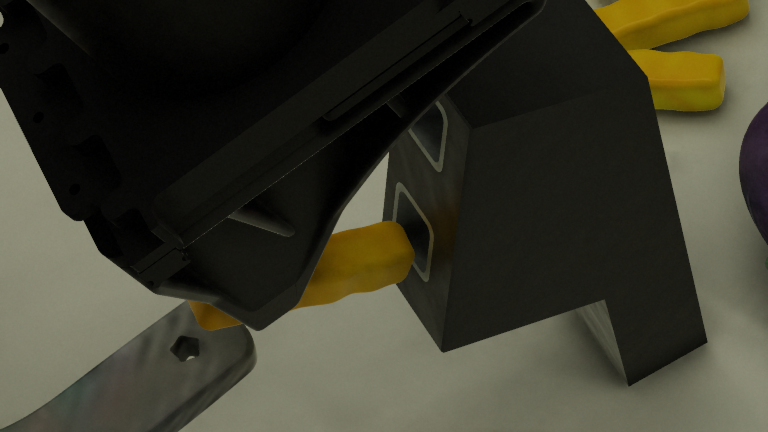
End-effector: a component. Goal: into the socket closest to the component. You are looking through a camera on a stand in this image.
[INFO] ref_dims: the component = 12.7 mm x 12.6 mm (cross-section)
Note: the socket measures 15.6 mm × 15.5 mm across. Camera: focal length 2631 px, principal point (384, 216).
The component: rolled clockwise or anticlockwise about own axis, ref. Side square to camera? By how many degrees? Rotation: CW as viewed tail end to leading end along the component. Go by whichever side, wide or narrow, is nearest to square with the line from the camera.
30° anticlockwise
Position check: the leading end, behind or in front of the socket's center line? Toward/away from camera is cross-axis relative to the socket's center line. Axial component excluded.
Behind
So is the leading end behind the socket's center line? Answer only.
Yes
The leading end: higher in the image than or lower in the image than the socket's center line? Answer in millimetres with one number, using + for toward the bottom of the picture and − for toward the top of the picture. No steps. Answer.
3.4
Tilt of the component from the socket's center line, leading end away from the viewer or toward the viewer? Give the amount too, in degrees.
3° away
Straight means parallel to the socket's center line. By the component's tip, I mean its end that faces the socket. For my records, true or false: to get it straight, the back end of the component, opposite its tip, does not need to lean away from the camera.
False
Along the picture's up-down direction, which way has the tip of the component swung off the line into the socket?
Downward
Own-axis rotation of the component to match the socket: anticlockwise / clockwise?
Anticlockwise
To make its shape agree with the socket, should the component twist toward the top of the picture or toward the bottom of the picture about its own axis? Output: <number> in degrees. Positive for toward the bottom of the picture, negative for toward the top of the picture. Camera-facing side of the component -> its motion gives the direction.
-11
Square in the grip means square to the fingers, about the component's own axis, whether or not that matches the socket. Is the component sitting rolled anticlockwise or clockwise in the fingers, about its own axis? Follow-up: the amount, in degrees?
6° clockwise
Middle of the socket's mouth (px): (412, 231)
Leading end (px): (405, 249)
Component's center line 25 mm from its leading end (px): (308, 273)
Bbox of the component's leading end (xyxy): [390, 217, 420, 281]
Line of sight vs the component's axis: 65°
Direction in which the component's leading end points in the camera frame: [0.89, -0.21, 0.41]
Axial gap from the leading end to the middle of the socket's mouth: 2.1 mm
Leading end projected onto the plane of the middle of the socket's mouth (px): (413, 247)
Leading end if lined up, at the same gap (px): (404, 234)
